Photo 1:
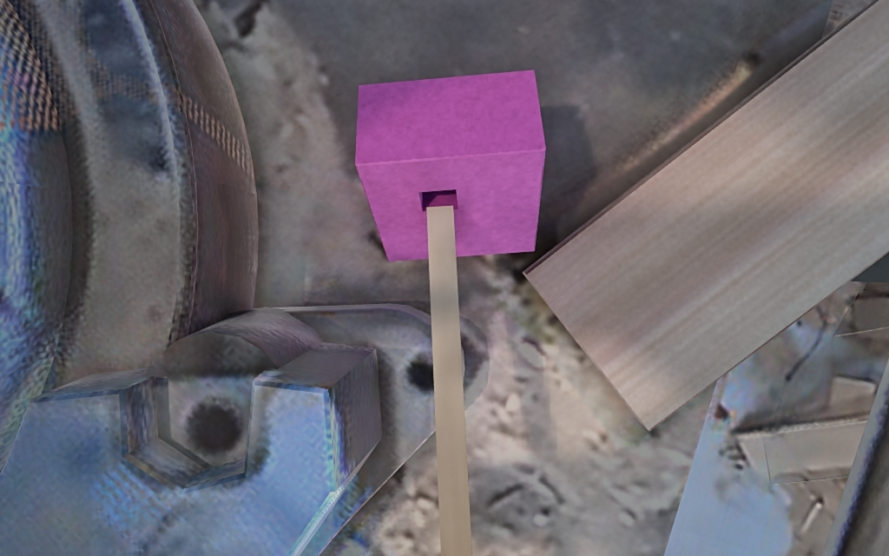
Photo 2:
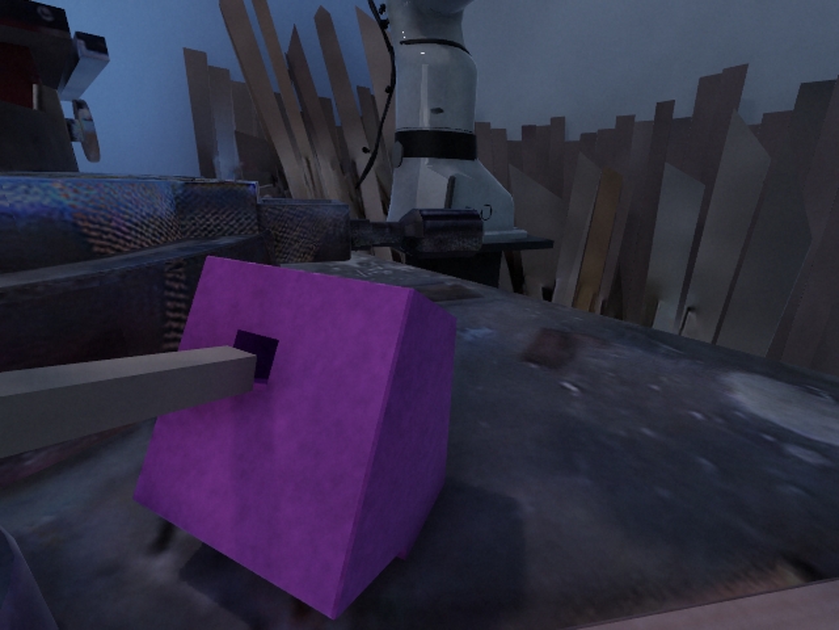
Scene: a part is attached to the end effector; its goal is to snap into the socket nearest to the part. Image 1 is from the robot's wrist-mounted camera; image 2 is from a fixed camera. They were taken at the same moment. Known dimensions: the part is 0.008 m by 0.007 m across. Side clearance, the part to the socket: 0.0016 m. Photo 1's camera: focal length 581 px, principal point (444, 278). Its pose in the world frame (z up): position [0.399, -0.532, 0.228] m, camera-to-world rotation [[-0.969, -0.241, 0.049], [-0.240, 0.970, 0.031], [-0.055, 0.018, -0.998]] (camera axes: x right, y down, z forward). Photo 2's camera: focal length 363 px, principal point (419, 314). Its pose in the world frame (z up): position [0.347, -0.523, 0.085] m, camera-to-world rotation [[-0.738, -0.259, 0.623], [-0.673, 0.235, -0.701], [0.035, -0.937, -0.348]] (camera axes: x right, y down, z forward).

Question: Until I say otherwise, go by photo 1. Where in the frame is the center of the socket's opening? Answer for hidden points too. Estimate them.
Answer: (438, 200)
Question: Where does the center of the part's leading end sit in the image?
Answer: (440, 210)
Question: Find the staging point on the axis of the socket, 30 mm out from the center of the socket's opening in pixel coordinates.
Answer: (442, 288)
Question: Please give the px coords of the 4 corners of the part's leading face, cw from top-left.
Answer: (426, 207), (453, 205), (453, 214), (428, 215)
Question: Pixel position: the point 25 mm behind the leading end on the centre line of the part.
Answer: (444, 289)
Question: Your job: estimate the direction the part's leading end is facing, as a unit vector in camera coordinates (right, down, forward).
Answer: [-0.05, -0.96, 0.27]
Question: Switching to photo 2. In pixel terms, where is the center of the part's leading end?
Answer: (239, 367)
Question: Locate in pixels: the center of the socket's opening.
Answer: (251, 359)
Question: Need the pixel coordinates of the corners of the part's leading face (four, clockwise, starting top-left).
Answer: (227, 345), (257, 355), (252, 390), (223, 379)
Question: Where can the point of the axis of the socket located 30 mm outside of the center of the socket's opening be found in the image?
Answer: (65, 342)
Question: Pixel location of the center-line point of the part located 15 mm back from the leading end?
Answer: (158, 383)
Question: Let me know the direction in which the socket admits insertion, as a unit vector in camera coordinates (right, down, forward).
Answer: [0.35, 0.18, 0.92]
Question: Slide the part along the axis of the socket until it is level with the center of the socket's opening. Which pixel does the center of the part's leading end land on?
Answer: (249, 368)
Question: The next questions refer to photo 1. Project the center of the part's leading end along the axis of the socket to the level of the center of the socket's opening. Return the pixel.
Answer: (440, 204)
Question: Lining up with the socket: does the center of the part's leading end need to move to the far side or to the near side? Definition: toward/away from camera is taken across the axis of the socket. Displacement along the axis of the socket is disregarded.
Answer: near side
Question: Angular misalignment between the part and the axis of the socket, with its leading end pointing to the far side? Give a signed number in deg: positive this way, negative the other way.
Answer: -12
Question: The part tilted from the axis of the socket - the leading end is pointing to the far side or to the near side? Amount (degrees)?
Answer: near side, 12°
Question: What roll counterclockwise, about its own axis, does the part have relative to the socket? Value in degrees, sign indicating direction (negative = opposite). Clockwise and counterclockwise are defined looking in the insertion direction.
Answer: -2
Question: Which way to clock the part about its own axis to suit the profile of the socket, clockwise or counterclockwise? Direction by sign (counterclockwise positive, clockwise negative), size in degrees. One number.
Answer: +2
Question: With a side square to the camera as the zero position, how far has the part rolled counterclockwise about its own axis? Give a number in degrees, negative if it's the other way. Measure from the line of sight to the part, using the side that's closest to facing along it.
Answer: +2
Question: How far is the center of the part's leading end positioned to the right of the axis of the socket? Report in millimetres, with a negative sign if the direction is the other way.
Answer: +0.4
